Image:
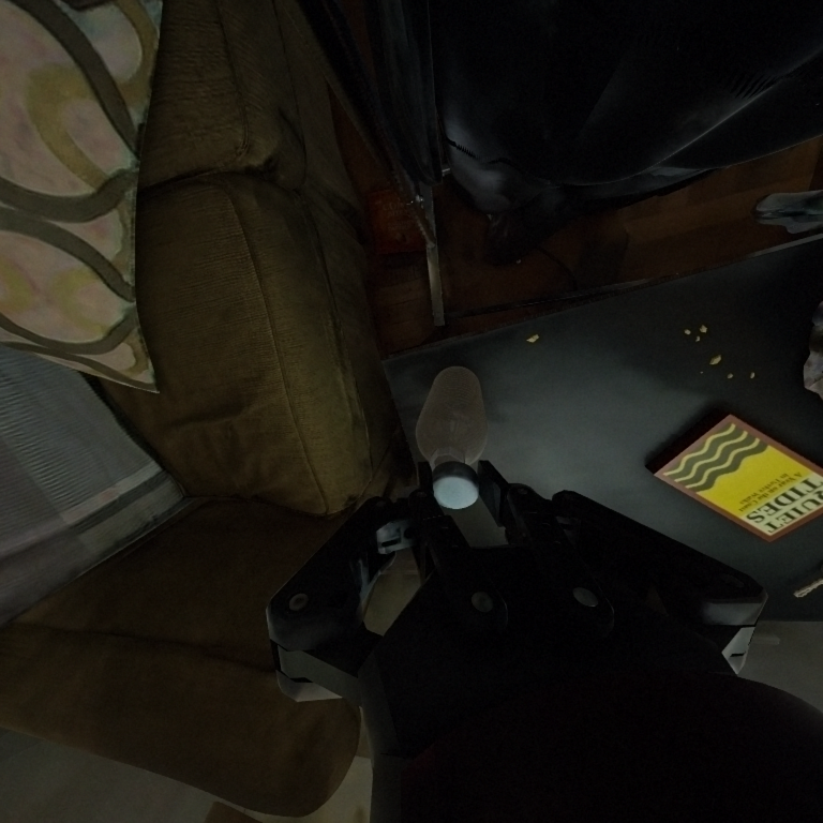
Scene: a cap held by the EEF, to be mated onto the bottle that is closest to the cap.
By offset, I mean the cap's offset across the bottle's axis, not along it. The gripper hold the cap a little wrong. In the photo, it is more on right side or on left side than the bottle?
Right side
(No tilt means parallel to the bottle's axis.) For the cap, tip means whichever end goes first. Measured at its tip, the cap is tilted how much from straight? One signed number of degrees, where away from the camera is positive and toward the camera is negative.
-9°
